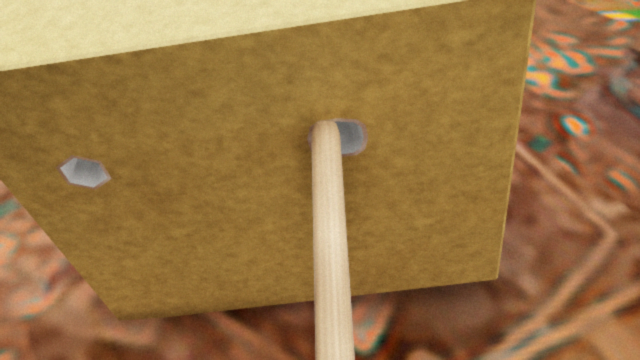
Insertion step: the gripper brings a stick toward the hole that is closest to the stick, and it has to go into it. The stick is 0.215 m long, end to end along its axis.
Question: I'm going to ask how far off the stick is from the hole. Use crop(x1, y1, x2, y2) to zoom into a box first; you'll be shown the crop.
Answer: crop(240, 70, 430, 260)
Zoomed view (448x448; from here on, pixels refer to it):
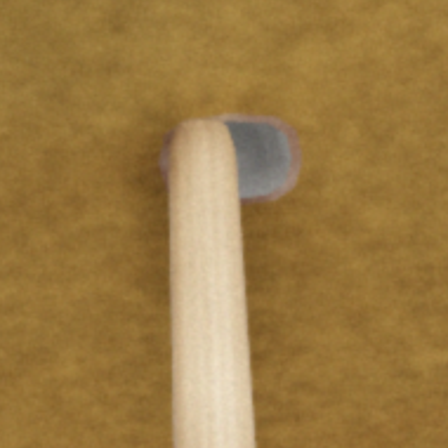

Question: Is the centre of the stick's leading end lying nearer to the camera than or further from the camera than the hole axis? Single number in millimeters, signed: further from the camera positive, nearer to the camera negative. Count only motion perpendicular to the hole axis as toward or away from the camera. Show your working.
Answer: Leading end at (201, 137), hole at (230, 161)
Gap along the axis ≈ 0.2 mm
Pushed straight in, it lands at (201, 135)
Its miss has a component of 28.0 px nearer to the camera
Scale that way ≈ 9.02 px/mm
Offset = 28.0 / 9.02 = 3.1 mm
Final answer: -3.1

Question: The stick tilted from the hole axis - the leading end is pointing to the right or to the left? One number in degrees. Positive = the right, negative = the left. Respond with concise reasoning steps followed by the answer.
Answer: Leading end at (201, 137)
20 mm back along its center line: (209, 341)
If it were straight, that would be at (216, 342)
The difference has a component of 6.2 px to the left
At about 14.59 px/mm, that's 6.2 / 14.59 = 0.4 mm
Its rear end leans asin(0.4 / 20) = 1° that way, so its leading end points to the right
Final answer: 1
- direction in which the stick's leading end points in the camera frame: [-0.02, -0.75, 0.66]
